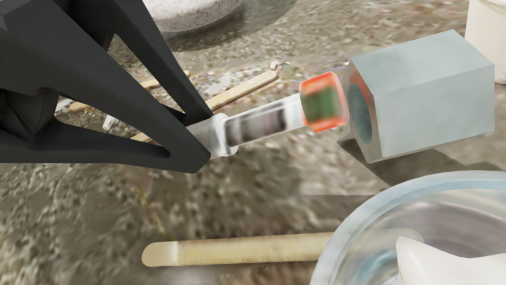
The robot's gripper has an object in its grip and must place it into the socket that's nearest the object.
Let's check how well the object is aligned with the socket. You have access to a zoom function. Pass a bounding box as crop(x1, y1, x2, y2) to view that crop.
crop(140, 0, 400, 260)
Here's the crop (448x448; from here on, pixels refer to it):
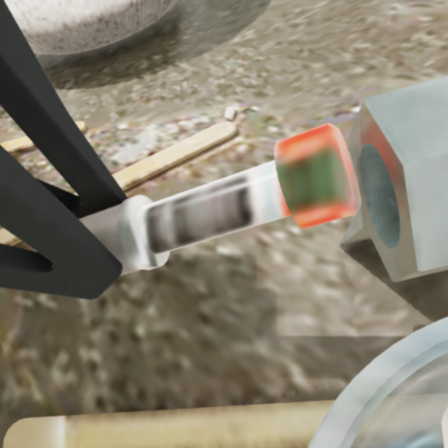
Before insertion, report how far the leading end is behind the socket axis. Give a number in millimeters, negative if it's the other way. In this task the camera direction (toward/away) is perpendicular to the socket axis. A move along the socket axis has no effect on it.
1
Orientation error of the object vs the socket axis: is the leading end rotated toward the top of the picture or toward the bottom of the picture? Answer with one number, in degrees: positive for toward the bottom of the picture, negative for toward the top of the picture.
-3
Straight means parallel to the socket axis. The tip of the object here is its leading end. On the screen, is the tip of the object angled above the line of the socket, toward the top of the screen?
Yes
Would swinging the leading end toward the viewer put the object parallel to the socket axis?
no
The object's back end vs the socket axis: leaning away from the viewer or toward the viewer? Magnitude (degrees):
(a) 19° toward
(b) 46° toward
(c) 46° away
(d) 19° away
d
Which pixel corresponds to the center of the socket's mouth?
(378,196)
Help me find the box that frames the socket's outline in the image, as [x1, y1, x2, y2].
[360, 142, 400, 249]
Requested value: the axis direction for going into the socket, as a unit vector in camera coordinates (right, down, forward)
[0.96, -0.25, -0.10]
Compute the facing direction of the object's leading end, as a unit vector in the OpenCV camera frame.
[0.87, -0.26, -0.42]
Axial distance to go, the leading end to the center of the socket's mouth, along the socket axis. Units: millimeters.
4 mm
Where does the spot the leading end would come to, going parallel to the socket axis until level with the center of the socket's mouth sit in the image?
(368,161)
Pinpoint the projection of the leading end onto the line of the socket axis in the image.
(358,201)
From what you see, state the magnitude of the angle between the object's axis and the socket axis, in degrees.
19°
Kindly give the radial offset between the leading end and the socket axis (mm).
8 mm
